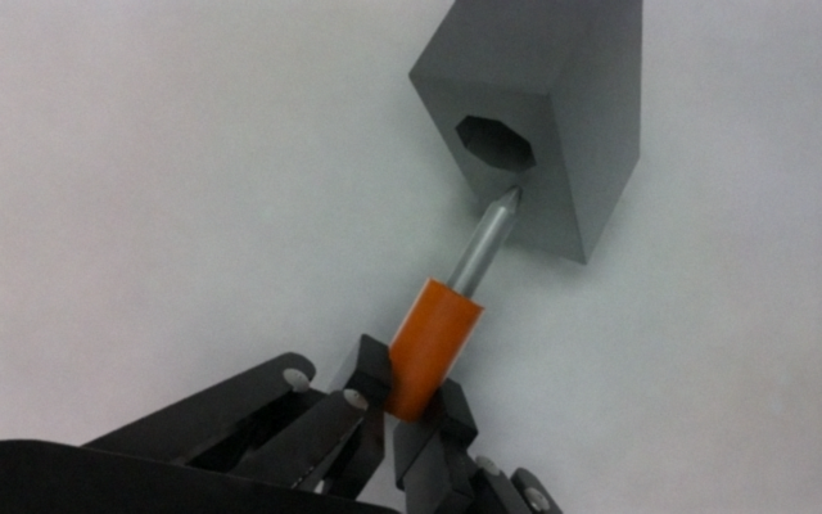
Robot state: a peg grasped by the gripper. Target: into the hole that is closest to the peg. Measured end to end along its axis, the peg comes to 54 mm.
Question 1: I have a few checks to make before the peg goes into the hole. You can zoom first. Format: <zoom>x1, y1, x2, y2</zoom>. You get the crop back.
<zoom>330, 30, 690, 390</zoom>
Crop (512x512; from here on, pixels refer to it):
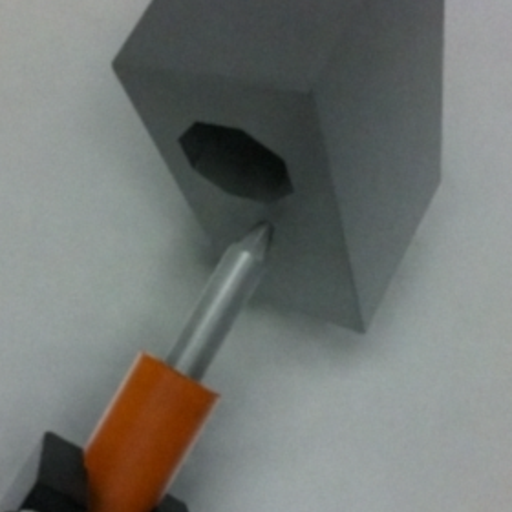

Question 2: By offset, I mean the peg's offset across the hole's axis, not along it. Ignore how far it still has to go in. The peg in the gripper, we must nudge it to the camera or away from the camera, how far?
To the camera, 9.1 mm.

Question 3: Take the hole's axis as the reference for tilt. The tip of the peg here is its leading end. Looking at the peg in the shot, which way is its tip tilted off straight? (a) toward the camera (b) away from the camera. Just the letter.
a

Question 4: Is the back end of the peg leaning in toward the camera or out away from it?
away

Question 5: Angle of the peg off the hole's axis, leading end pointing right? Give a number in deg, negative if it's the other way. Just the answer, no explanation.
1

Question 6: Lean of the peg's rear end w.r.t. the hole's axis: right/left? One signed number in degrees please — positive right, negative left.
-1

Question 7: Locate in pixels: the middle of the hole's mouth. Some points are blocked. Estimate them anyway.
(234, 164)

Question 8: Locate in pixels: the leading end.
(267, 222)

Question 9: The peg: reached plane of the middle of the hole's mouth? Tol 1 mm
Yes

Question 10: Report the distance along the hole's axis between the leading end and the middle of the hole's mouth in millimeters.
0.9 mm

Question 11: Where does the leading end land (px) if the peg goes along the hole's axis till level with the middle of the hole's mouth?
(270, 217)

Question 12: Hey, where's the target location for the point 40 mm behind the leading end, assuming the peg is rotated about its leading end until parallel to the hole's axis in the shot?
(137, 459)
